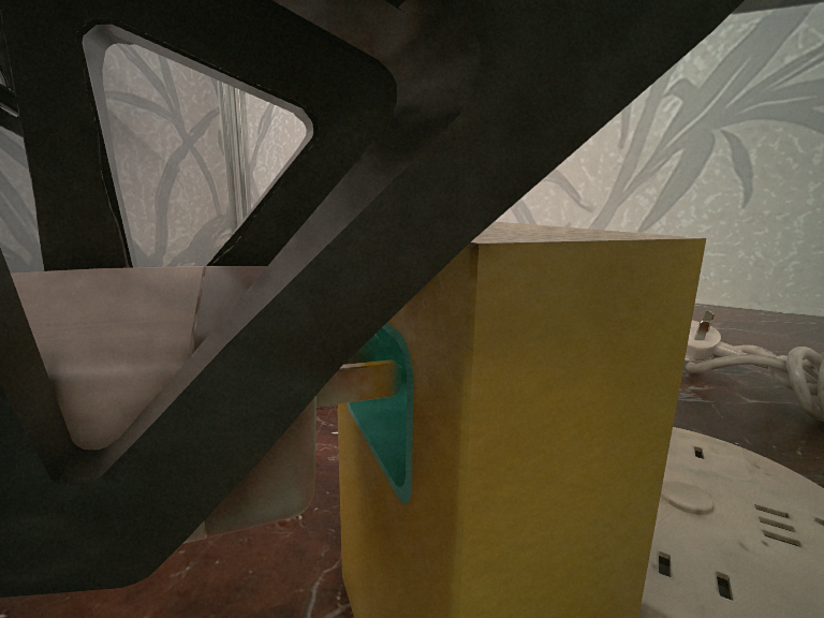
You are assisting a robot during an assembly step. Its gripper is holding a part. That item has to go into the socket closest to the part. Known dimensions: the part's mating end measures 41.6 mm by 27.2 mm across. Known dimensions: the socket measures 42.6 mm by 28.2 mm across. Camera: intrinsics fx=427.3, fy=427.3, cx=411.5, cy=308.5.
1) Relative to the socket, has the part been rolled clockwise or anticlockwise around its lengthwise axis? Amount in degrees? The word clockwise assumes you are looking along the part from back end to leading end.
7° clockwise

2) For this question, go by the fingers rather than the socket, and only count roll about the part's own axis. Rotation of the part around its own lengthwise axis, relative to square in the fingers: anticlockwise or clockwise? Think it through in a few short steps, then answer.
Across its leading end, its midline runs from (387, 375) to (389, 344)
Square in the fingers, that would run from (387, 376) to (389, 344)
So it's rolled about 2° clockwise
So: Clockwise

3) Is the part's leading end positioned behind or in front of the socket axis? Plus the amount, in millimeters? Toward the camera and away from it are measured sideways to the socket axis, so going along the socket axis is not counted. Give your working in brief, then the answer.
Leading end at (388, 360), socket at (369, 380)
Gap along the axis ≈ 0.2 mm
Pushed straight in, it lands at (389, 360)
Its miss has a component of 22.5 px toward the viewer
Scale that way ≈ 1.47 px/mm
Offset = 22.5 / 1.47 = 15.3 mm
So: 15.3 mm in front

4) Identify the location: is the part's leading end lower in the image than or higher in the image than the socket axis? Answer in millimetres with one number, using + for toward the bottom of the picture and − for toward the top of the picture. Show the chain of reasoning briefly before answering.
Leading end at (388, 360), socket at (369, 380)
Gap along the axis ≈ 0.2 mm
Pushed straight in, it lands at (389, 360)
Its miss has a component of 17.3 px toward the top of the picture
Scale that way ≈ 5.18 px/mm
Offset = 17.3 / 5.18 = 3.3 mm
So: -3.3

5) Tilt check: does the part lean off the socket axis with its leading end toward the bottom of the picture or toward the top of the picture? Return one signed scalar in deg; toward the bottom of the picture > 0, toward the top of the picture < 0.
+2
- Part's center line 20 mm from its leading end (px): (270, 372)
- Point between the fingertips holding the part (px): (108, 443)
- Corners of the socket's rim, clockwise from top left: (343, 295), (407, 348), (405, 502), (346, 399)
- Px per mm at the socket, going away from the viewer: 1.3
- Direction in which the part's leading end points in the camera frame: [0.92, -0.05, 0.38]
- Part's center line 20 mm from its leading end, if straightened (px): (270, 375)
